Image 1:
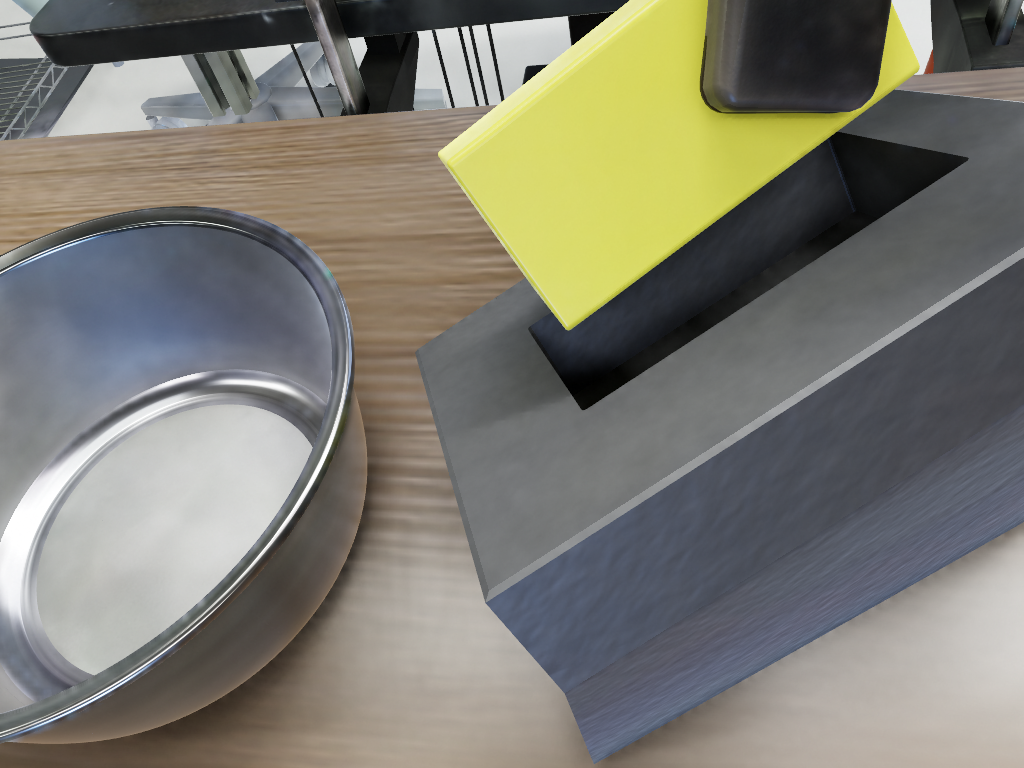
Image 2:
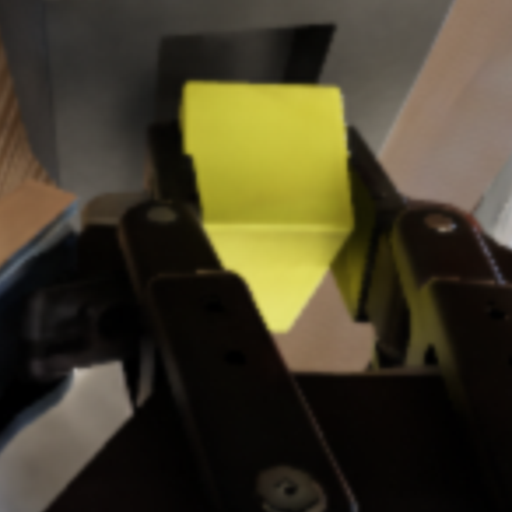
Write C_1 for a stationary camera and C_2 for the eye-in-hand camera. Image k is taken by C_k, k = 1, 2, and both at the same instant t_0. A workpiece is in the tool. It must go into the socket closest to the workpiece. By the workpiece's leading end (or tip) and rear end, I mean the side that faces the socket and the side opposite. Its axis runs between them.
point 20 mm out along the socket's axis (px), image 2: (246, 202)
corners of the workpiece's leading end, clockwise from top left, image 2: (183, 79), (340, 84), (280, 217), (161, 214)
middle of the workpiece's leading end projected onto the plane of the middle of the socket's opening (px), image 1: (728, 248)
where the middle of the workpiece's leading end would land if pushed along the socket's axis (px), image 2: (230, 119)
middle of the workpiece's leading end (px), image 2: (238, 158)
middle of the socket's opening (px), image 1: (718, 254)
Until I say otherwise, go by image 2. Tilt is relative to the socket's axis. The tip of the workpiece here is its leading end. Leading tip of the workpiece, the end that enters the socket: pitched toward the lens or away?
Toward the lens
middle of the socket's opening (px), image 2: (229, 124)
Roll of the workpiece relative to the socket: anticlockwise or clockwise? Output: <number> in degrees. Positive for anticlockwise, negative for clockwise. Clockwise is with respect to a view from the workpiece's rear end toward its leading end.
-0.7
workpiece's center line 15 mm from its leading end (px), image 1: (654, 113)
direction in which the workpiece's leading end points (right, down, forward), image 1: [0.58, 0.74, 0.34]
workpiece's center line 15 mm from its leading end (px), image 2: (242, 221)
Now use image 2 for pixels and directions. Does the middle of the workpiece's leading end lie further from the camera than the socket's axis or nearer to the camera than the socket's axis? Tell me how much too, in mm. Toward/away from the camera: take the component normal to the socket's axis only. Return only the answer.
nearer, 1.9 mm
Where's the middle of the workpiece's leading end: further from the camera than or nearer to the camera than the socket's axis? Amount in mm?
nearer, 1.9 mm
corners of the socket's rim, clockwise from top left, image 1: (526, 328), (826, 129), (972, 157), (582, 411)
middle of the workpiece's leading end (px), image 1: (704, 195)
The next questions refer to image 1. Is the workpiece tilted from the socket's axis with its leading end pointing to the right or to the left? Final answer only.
right
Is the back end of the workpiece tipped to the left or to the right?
left
